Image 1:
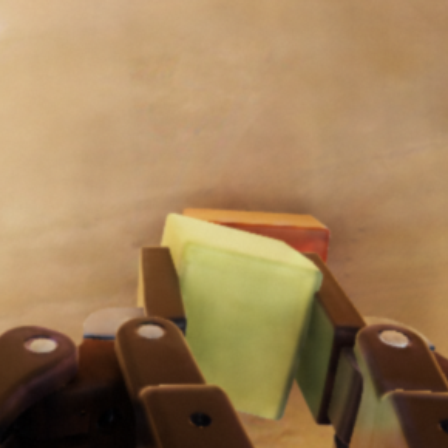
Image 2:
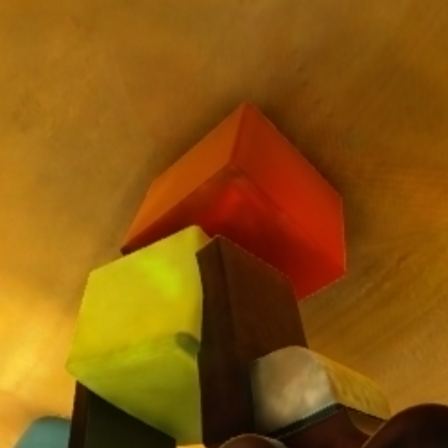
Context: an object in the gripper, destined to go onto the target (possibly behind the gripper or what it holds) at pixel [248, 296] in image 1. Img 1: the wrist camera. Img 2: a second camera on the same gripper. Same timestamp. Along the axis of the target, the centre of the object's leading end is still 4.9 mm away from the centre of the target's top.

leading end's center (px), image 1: (211, 290)
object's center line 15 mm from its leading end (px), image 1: (215, 309)
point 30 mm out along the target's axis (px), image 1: (261, 329)
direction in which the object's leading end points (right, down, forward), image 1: [0.08, -0.25, 0.97]
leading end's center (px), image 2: (188, 294)
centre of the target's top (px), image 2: (230, 266)
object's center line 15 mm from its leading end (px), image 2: (177, 350)
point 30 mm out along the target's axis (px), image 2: (204, 381)
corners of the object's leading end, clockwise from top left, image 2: (89, 270), (194, 216), (287, 315), (184, 352)
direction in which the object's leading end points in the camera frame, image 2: [0.23, -0.49, 0.84]
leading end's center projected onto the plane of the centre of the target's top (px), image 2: (193, 279)
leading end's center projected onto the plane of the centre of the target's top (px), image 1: (210, 286)
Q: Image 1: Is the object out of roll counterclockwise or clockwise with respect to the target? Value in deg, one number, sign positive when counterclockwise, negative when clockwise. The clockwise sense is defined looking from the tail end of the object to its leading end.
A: -9
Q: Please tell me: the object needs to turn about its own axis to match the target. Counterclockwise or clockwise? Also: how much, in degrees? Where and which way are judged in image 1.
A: 9° counterclockwise
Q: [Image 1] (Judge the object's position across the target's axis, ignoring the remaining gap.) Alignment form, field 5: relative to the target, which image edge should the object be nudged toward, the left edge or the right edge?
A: Right edge
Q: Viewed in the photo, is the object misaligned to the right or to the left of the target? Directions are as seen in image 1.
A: Left
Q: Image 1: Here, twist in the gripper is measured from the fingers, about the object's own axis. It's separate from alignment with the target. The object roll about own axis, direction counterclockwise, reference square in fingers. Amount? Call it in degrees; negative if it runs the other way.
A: -8
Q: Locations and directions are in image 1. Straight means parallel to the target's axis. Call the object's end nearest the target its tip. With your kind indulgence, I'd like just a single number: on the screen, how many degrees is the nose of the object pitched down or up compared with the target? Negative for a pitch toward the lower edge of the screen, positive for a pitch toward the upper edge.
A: +4°
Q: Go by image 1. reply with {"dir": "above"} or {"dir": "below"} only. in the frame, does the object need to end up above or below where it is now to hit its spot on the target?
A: {"dir": "below"}
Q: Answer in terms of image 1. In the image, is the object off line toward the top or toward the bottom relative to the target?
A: Toward the top
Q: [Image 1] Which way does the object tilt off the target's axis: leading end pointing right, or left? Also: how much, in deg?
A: 1° left
